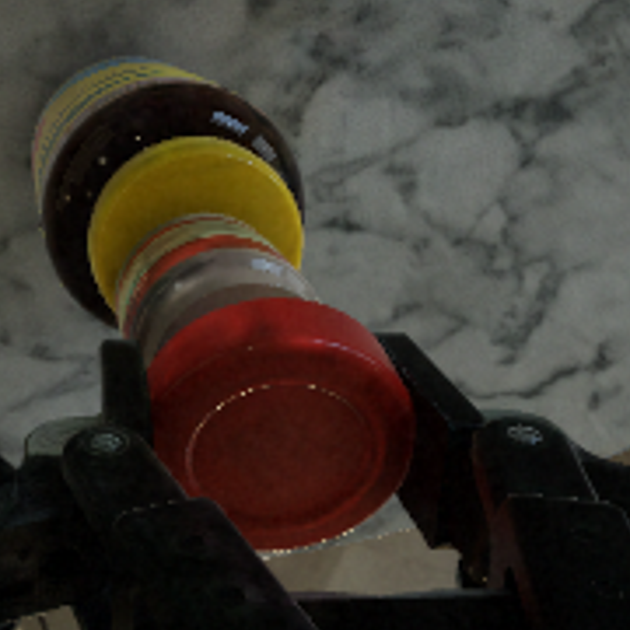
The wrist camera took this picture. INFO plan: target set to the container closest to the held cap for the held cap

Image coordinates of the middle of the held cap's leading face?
[264, 405]

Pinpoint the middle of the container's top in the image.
[245, 373]

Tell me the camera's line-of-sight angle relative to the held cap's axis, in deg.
39

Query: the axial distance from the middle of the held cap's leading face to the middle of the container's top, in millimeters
32.6

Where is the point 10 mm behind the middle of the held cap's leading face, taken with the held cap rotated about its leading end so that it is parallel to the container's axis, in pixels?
[280, 432]

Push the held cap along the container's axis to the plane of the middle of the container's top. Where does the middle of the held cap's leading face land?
[221, 337]

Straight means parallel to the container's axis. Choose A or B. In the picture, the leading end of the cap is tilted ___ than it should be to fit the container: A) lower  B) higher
B

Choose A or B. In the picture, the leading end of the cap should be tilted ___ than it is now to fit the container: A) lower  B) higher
A

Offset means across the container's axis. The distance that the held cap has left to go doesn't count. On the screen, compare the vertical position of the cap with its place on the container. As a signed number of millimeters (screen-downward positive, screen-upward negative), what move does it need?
+8.1 mm

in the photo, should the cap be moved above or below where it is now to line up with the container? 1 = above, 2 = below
2

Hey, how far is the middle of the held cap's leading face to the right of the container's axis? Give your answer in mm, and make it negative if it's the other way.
-5.4

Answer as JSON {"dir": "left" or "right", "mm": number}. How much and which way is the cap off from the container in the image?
{"dir": "left", "mm": 5.4}

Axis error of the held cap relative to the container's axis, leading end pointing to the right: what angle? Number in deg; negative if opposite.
4

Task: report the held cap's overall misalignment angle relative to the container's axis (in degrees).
13
